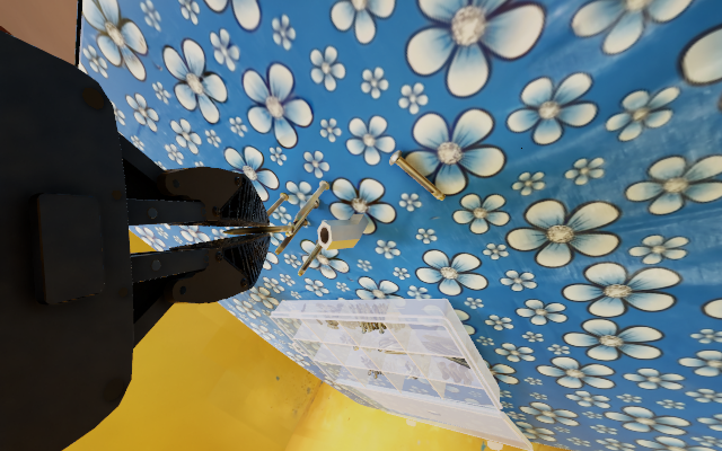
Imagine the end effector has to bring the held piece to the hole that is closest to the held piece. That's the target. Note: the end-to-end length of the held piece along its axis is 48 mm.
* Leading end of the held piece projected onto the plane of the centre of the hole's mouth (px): [325, 226]
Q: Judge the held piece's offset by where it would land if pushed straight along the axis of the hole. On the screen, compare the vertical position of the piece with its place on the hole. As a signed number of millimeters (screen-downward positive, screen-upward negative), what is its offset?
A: -7.1 mm
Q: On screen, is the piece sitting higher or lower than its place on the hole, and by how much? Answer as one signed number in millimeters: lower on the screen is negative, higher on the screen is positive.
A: +7.1 mm
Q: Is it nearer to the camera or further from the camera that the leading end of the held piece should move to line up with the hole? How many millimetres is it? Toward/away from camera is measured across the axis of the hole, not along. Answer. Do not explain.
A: Further, 1.7 mm
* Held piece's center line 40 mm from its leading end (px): [235, 231]
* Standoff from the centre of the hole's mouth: 27.0 mm
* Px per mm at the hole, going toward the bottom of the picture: 1.2
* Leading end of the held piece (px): [293, 228]
